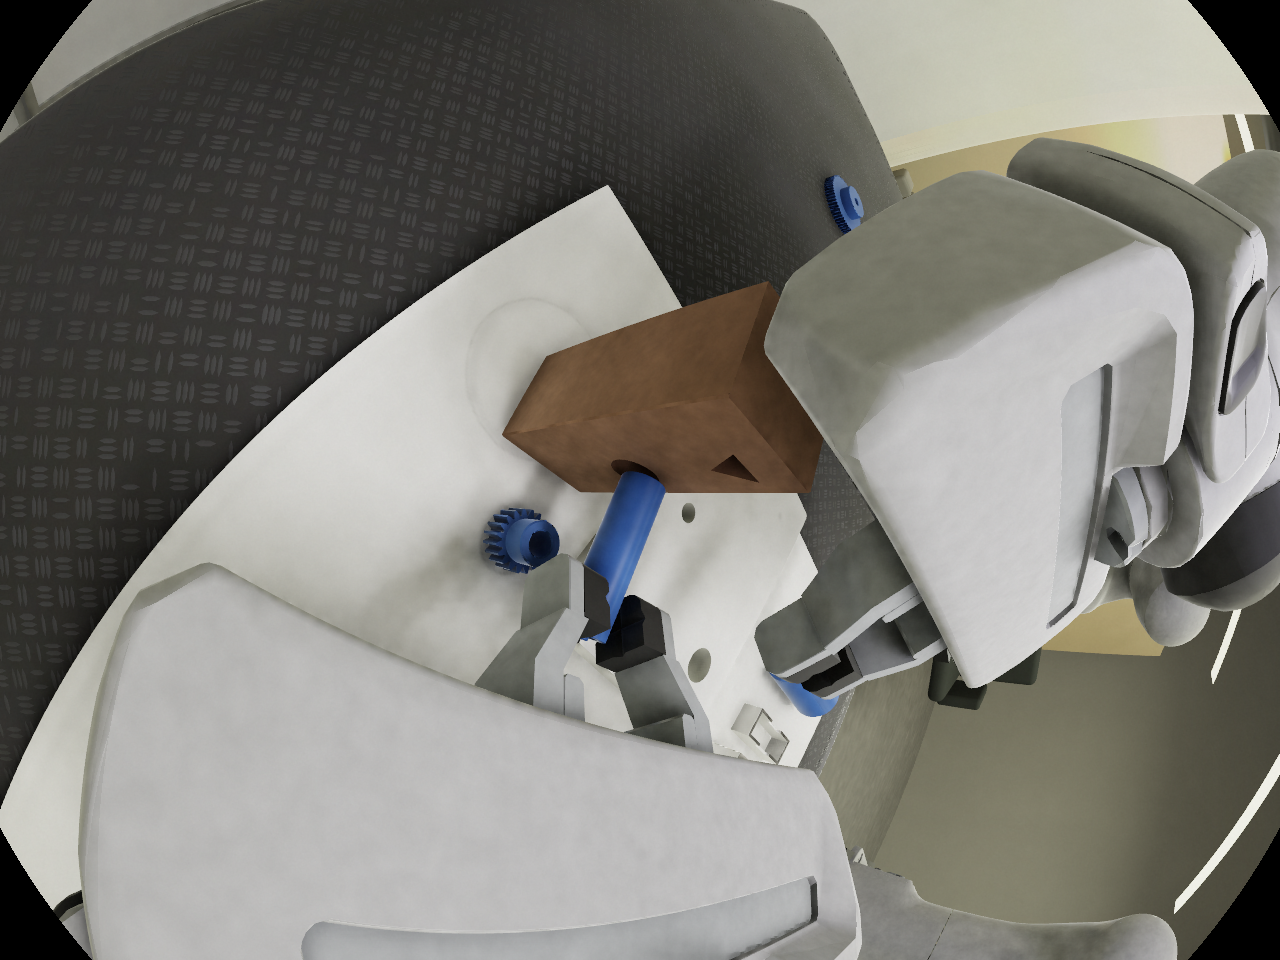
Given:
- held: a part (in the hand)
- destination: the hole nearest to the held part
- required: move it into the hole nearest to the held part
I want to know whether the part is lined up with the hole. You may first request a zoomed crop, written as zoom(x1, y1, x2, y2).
zoom(590, 440, 750, 600)
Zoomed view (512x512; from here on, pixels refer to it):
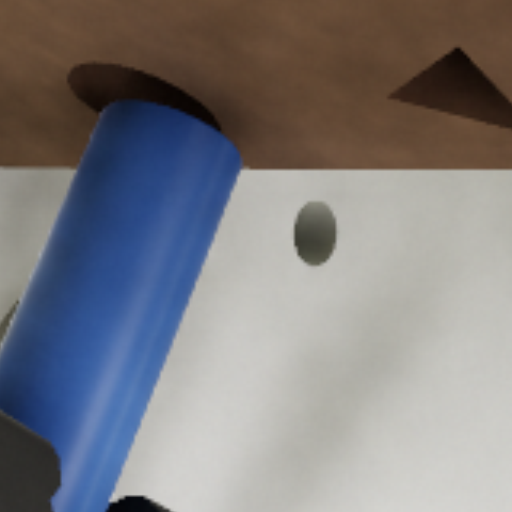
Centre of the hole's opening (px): (143, 106)
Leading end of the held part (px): (173, 133)
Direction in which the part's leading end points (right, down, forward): [0.36, -0.86, 0.37]
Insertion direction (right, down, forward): [0.36, -0.86, 0.36]
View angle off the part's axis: 68.1 degrees
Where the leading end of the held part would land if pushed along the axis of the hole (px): (180, 117)
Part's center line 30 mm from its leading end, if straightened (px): (53, 419)
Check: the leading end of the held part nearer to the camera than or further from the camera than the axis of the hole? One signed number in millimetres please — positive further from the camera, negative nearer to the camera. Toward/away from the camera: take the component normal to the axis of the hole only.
-1.1
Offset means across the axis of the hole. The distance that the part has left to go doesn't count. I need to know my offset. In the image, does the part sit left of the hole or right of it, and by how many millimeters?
Right of it, 3.7 mm
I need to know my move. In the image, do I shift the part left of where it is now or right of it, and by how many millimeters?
Left of it, 3.7 mm
